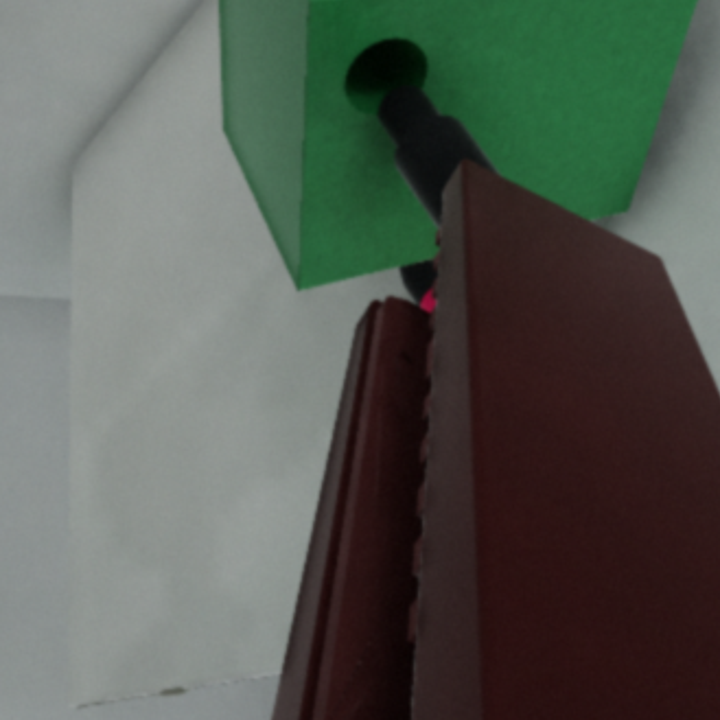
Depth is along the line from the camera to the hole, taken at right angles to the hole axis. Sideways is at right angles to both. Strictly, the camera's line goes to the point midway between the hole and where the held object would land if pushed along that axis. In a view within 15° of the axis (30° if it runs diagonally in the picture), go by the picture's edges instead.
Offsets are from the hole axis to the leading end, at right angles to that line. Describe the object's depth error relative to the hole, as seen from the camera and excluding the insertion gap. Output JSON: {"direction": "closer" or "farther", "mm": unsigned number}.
{"direction": "farther", "mm": 3.9}
